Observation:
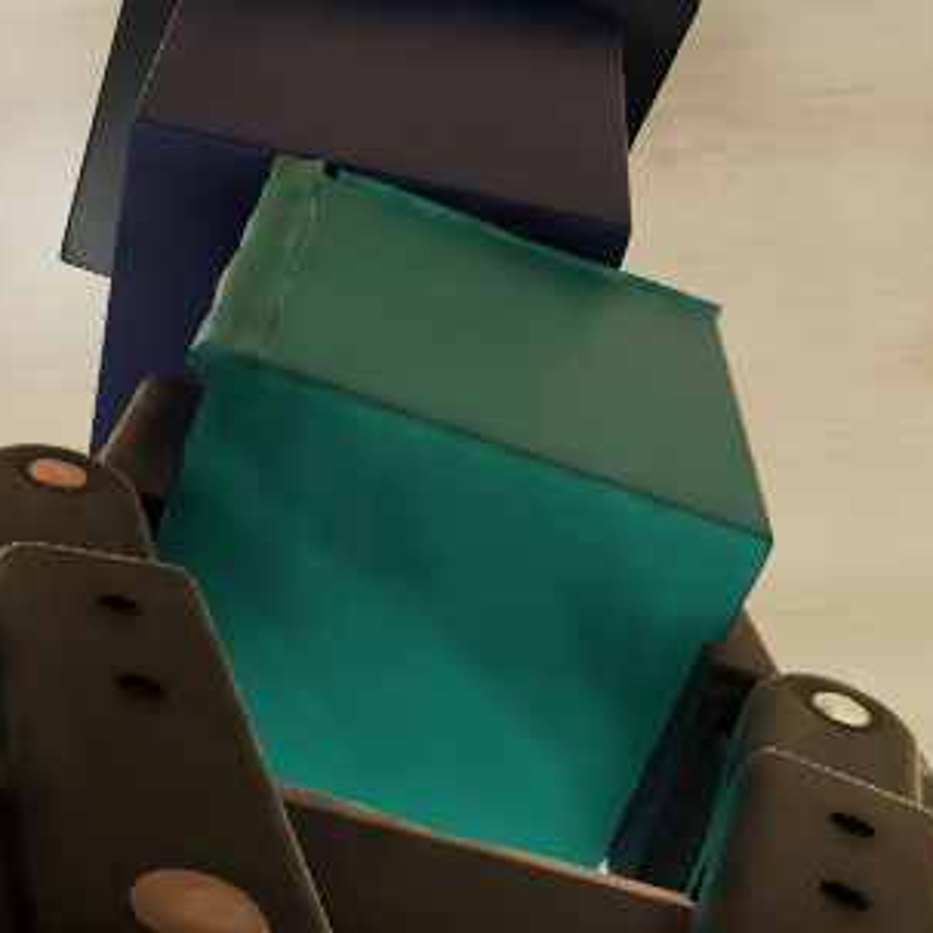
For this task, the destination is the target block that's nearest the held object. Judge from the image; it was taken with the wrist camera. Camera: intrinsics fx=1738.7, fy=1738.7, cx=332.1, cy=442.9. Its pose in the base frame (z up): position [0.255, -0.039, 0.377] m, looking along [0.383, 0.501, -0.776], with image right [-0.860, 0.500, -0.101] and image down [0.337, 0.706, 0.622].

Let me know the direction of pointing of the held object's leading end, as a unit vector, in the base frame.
[0.11, 0.17, -0.98]

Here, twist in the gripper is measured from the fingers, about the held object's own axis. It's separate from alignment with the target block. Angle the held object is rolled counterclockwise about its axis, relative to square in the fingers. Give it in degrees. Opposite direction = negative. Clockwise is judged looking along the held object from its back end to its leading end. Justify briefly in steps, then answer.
Across its leading end, its midline runs from (213, 347) to (631, 492)
Square in the fingers, that would run from (211, 357) to (635, 483)
So it's rolled about 3° clockwise
=> -3

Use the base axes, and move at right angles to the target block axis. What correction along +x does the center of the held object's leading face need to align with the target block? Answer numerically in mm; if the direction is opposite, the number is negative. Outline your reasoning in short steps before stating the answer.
Move right ≈ -9.6 mm, along [-0.82, 0.58, 0.00]
Move farther from the camera ≈ -0.2 mm, along [0.58, 0.82, 0.00]
x: -9.6 × -0.82 + -0.2 × 0.58 = 7.8 mm
=> 7.8

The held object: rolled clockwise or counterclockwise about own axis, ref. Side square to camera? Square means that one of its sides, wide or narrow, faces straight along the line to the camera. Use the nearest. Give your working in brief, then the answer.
Across its leading end, its midline runs from (213, 347) to (631, 492)
Square to the camera, that would run from (204, 397) to (646, 444)
So it's rolled about 14° clockwise
=> clockwise

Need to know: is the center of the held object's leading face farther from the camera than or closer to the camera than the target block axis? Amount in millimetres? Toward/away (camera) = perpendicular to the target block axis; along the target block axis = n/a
farther, 0.2 mm

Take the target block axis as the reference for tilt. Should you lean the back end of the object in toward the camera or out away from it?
away

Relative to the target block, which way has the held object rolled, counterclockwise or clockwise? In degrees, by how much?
clockwise, 7 degrees

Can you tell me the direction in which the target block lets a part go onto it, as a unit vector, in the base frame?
[0.00, 0.00, -1.00]
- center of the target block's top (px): (336, 376)
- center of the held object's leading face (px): (424, 420)
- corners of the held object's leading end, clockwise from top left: (282, 144), (724, 301), (548, 663), (153, 529)
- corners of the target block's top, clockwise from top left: (128, 117), (638, 228), (509, 591), (79, 501)
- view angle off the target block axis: 37 degrees
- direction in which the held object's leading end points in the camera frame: [0.09, -0.45, 0.89]
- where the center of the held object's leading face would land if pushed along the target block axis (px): (427, 389)
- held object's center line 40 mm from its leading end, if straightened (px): (395, 711)
